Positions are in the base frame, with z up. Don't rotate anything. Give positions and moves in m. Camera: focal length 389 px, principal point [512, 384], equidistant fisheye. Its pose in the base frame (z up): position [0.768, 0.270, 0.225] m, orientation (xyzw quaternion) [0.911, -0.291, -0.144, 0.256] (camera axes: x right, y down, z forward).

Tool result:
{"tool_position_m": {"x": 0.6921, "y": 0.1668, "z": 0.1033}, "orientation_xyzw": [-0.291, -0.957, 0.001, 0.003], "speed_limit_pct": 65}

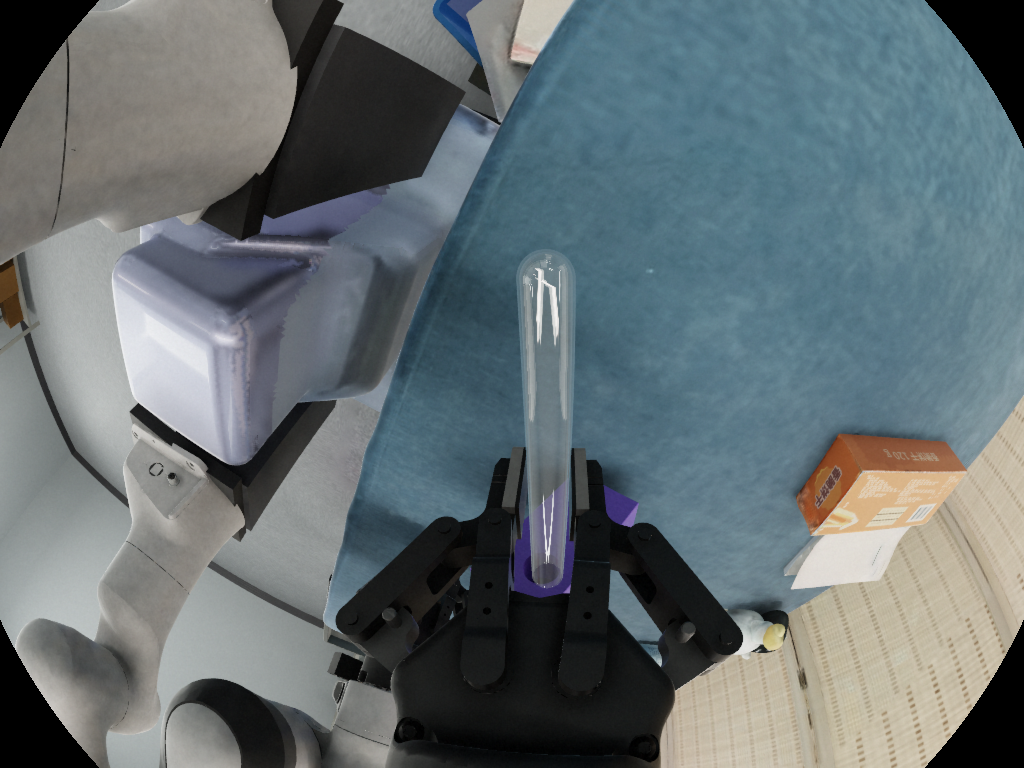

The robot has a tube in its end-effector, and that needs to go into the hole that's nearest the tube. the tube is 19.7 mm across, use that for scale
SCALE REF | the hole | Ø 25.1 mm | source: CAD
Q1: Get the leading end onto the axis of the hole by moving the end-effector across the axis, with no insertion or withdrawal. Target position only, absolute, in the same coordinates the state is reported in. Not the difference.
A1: {"x": 0.6884, "y": 0.1692, "z": 0.0943}
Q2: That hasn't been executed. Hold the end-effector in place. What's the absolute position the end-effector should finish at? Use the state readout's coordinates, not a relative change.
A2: {"x": 0.6921, "y": 0.1668, "z": 0.1033}
